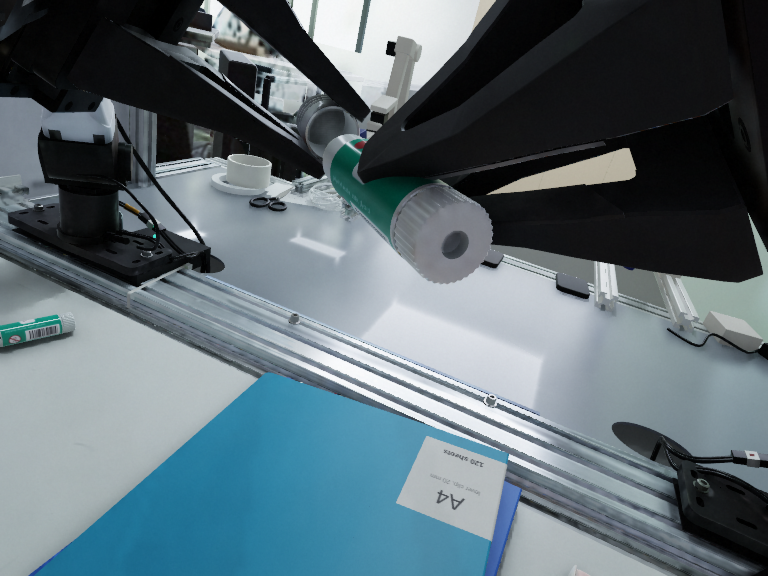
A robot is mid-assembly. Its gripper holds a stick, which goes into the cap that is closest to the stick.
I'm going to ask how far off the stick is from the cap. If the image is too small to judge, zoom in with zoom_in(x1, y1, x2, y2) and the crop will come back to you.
zoom_in(220, 40, 440, 260)
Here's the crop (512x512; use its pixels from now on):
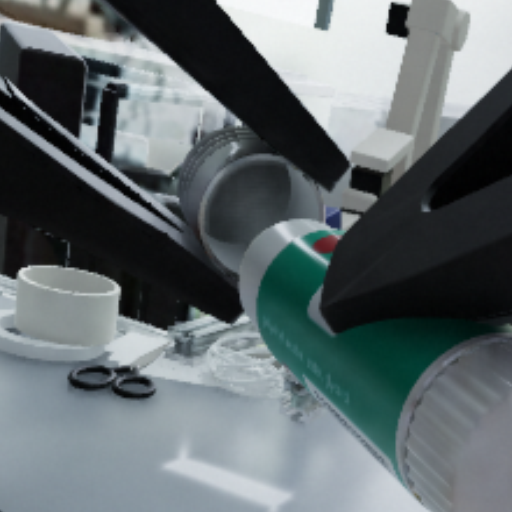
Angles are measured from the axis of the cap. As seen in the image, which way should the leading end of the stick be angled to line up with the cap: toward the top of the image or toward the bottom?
top
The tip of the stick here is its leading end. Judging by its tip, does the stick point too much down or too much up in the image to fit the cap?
down
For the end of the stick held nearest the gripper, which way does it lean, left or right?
right
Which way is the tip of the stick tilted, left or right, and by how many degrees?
Left, 4 degrees
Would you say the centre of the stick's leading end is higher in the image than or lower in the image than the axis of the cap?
Lower
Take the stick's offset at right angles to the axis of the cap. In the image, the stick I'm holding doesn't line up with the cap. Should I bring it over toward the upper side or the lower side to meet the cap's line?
upper
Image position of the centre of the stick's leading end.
x=290, y=275
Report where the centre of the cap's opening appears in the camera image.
x=262, y=220
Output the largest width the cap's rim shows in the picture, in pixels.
120 px
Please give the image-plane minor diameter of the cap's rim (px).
113 px
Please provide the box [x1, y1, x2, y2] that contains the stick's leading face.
[236, 219, 342, 330]
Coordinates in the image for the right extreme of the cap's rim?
x=319, y=215
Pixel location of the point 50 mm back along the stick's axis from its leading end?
x=431, y=386
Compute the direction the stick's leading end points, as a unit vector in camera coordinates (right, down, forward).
[-0.37, -0.45, 0.81]
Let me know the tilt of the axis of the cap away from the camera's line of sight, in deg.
19°
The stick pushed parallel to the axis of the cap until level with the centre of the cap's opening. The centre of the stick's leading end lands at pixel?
x=267, y=246
